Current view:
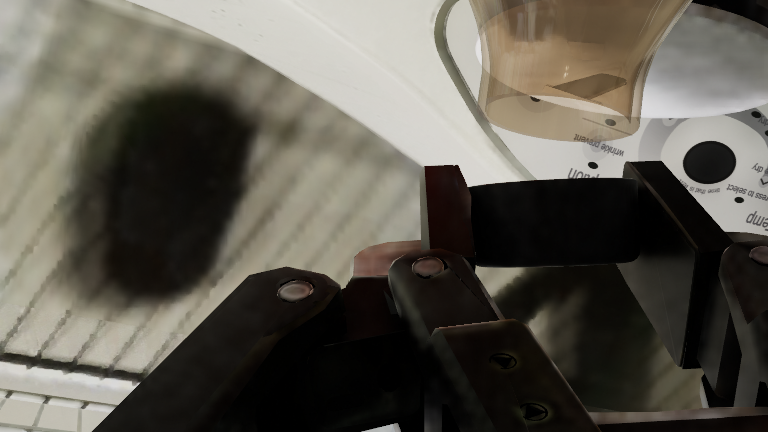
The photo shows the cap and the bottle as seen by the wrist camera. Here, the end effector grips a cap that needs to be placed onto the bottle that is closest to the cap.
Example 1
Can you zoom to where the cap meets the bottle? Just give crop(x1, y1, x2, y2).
crop(360, 30, 690, 360)
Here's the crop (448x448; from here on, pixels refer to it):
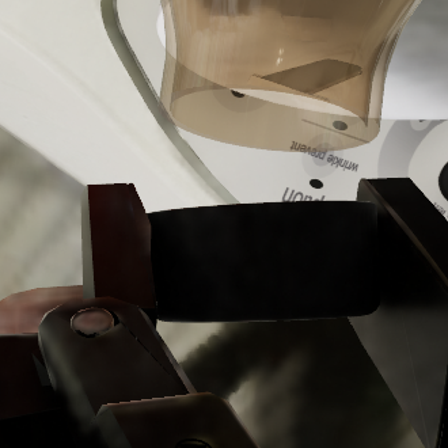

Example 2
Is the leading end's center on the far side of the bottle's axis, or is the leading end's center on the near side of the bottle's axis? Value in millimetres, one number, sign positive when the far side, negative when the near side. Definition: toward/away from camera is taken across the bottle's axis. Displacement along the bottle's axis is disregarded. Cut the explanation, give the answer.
14.1

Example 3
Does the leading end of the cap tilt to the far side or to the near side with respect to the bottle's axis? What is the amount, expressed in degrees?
9.3° to the near side

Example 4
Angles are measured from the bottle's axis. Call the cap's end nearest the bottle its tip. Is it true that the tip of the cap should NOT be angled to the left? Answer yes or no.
yes

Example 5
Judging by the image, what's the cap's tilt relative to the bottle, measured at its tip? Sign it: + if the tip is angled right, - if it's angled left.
-11.0°
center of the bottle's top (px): (267, 121)
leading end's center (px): (256, 209)
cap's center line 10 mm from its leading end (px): (260, 286)
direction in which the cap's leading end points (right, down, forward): [-0.04, -1.00, 0.03]
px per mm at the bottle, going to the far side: 2.4
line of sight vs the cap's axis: 86.9°
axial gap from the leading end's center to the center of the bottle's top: 7.6 mm
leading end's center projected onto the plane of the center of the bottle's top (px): (265, 152)
